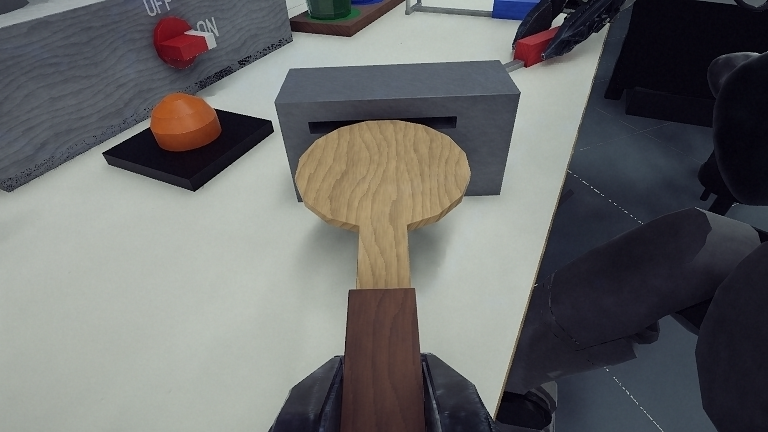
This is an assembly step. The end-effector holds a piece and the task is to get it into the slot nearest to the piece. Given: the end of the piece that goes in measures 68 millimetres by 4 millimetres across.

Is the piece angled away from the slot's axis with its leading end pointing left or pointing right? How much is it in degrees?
0.2 degrees right

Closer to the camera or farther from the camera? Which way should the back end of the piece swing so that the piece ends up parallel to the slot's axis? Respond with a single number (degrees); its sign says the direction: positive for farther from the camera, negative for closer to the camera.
-3.0

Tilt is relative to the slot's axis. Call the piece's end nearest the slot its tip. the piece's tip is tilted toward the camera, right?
yes

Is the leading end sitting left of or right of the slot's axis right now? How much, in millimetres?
0.2 mm left

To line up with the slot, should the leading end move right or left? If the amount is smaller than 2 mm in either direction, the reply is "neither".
neither

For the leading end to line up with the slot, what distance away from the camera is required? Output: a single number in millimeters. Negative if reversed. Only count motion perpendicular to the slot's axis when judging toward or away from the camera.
2.7

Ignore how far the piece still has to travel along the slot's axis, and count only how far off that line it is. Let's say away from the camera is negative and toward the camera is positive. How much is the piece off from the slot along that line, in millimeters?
+2.7 mm

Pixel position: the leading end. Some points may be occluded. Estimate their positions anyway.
(382, 123)

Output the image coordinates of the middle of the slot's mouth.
(382, 125)

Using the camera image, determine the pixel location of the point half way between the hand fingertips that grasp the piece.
(384, 364)

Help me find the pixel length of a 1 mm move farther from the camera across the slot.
1.9

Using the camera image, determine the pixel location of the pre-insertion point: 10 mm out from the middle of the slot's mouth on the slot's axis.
(382, 135)

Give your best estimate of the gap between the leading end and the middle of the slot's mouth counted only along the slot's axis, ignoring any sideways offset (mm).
3.9

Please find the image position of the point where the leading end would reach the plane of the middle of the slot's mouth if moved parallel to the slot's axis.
(382, 119)

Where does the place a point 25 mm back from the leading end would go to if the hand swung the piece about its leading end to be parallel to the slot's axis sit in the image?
(382, 152)

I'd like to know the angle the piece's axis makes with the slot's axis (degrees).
3.0
